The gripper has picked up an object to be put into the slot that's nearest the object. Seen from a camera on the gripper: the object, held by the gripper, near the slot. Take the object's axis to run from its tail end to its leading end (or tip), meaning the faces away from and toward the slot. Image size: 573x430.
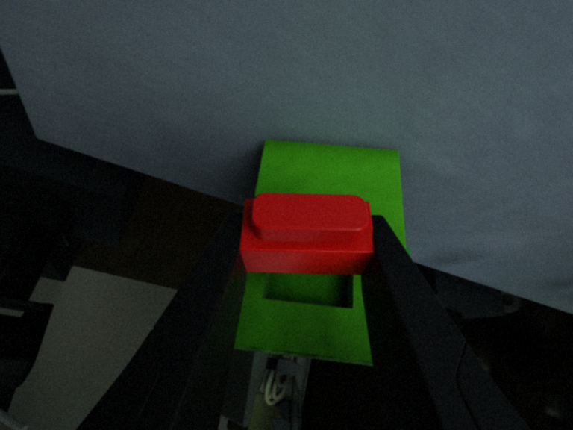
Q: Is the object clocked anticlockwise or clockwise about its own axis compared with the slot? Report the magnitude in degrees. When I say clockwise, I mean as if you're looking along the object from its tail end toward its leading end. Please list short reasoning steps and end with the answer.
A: Across its leading end, its midline runs from (247, 248) to (359, 251)
Matched to the slot, that would run from (248, 244) to (359, 255)
So it's rolled about 5° anticlockwise
Final answer: Anticlockwise, 5°

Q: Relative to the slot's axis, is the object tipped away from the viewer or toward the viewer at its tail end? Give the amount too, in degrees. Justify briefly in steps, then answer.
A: Leading end at (303, 249)
20 mm back along its center line: (307, 214)
If it were straight, that would be at (306, 219)
The difference has a component of 4.6 px away from the viewer
At about 3.81 px/mm, that's 4.6 / 3.81 = 1.2 mm
Its tail end leans asin(1.2 / 20) = 3° that way, so its leading end points toward the viewer
Final answer: Away, 3°

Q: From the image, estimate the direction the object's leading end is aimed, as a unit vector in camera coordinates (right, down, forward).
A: [0.00, 0.51, 0.86]

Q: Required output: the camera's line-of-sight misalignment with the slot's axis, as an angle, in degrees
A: 15°

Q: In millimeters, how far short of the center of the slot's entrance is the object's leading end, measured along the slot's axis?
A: 33.6 mm

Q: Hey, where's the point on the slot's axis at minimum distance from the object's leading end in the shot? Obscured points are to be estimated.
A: (315, 251)

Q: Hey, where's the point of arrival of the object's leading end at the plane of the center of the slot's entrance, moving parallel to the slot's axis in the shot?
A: (299, 280)

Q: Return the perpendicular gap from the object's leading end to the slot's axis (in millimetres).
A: 3.6 mm
